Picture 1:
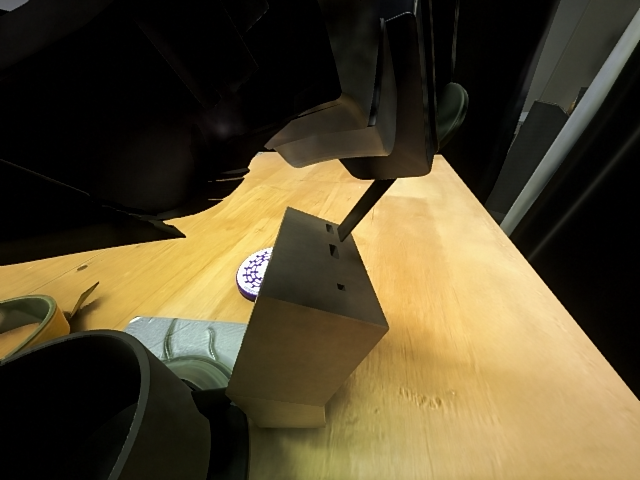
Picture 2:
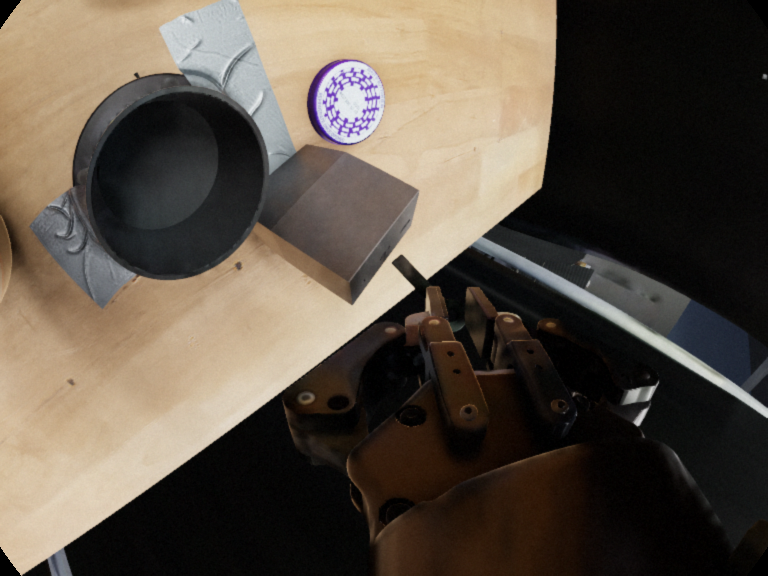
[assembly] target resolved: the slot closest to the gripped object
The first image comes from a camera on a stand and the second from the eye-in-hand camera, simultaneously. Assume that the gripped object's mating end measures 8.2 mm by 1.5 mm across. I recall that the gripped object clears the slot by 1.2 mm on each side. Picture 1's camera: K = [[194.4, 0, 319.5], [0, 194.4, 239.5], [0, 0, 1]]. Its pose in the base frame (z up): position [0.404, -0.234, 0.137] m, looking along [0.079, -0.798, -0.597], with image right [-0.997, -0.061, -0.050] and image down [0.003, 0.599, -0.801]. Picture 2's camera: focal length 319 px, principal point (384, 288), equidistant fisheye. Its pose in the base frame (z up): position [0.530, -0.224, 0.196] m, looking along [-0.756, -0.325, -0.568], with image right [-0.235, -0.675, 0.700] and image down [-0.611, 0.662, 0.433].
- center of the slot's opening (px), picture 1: (334, 251)
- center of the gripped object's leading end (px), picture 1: (338, 235)
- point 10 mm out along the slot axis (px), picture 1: (344, 231)
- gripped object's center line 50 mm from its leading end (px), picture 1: (443, 102)
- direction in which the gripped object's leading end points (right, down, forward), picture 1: [-0.47, 0.65, 0.59]
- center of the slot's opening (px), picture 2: (385, 252)
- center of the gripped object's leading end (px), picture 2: (396, 258)
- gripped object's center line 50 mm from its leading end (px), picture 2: (457, 322)
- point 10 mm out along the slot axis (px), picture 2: (400, 261)
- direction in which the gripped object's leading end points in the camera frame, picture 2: [-0.68, -0.72, 0.11]
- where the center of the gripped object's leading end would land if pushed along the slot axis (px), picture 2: (385, 251)
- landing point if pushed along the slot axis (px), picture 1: (331, 250)
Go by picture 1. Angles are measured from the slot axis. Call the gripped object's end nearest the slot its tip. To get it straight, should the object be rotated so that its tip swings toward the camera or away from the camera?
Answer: Toward the camera
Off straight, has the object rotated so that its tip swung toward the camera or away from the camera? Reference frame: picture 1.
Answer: Away from the camera
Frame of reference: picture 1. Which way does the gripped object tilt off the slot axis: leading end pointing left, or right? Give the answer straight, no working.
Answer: left
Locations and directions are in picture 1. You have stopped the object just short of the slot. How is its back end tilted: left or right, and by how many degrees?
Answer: Right, 10°
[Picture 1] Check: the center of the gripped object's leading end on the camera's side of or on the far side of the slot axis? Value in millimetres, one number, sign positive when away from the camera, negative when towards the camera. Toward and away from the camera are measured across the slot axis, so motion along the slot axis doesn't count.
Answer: -0.4
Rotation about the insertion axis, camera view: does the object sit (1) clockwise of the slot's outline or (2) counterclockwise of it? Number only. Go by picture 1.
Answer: 2
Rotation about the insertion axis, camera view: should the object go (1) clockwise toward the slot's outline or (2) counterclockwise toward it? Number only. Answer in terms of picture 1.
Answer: 1
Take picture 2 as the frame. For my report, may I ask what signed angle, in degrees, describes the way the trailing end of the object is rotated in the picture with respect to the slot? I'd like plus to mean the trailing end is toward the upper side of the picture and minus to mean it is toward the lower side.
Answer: -14°
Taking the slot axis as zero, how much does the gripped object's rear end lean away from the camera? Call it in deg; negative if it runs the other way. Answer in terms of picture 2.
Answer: 0
